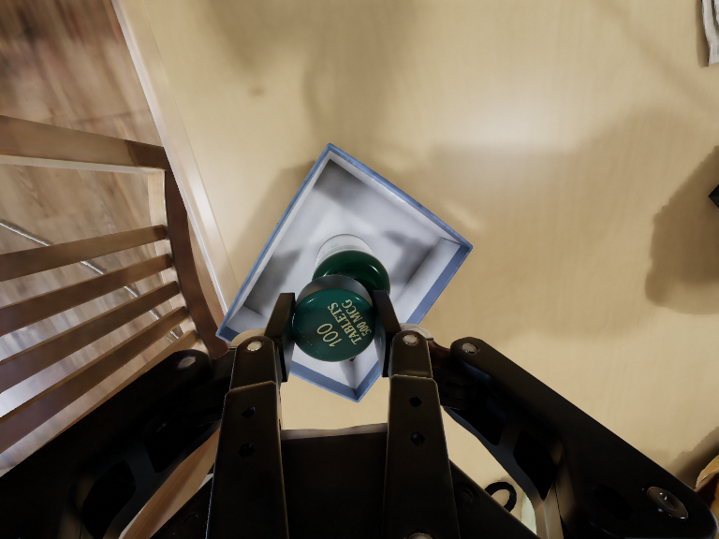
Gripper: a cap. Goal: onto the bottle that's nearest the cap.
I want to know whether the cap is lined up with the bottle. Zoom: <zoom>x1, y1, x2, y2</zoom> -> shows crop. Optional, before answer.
<zoom>250, 170, 450, 370</zoom>
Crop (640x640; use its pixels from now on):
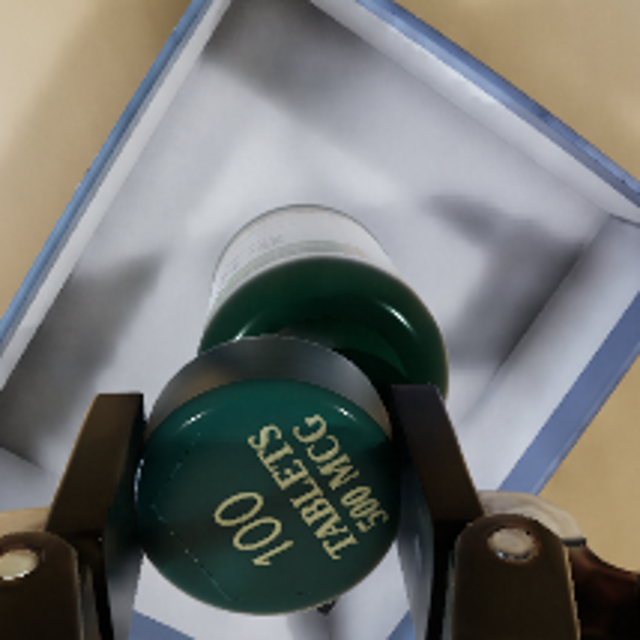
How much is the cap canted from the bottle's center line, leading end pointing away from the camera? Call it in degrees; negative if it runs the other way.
-6
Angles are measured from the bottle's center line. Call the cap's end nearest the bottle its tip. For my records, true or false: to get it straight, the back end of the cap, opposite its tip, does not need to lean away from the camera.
True
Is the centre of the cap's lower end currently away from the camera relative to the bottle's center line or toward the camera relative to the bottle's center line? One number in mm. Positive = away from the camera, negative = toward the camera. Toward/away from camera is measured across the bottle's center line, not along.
-1.7
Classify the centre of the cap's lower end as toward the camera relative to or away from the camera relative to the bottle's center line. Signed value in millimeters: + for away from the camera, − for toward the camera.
-1.7
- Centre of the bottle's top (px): (335, 436)
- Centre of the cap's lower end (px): (269, 446)
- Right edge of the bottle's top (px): (426, 423)
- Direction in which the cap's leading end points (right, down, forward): [-0.08, -0.37, 0.92]
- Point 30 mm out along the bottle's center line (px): (354, 523)
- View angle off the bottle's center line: 23°
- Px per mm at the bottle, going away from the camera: 5.5
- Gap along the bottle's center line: 4.7 mm
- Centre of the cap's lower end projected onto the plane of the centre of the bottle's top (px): (269, 435)
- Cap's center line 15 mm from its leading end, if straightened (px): (271, 488)
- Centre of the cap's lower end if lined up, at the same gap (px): (337, 447)
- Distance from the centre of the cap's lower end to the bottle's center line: 11.1 mm
